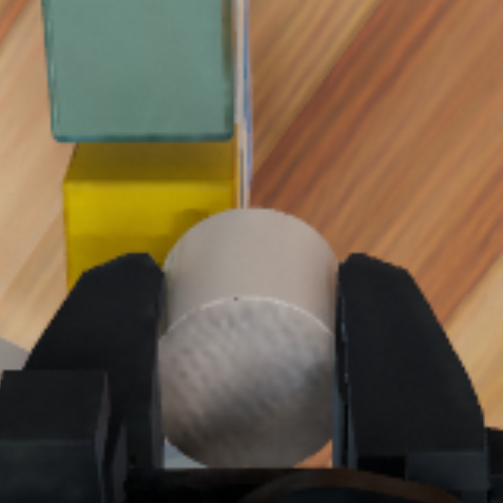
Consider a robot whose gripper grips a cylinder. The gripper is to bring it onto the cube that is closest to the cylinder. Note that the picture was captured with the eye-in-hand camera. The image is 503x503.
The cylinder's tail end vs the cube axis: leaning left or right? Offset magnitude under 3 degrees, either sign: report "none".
none
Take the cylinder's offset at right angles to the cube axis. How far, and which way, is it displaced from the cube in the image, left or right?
16.6 mm right
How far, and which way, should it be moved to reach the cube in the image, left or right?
16.6 mm left
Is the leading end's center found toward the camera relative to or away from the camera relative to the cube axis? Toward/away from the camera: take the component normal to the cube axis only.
toward
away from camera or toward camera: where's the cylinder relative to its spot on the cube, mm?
toward camera, 3.4 mm
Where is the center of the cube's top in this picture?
(150, 261)
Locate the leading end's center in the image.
(252, 290)
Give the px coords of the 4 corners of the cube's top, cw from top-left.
(58, 181), (236, 183), (237, 337), (68, 336)
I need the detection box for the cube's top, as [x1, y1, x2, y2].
[58, 181, 237, 337]
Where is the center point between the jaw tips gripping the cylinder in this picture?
(250, 318)
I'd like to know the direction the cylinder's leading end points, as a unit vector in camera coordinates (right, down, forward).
[-0.06, -0.43, 0.90]
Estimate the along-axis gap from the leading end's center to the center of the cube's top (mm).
13.0 mm
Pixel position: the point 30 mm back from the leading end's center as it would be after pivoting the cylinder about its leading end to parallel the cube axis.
(248, 389)
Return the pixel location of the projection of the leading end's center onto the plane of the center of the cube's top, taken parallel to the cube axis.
(253, 254)
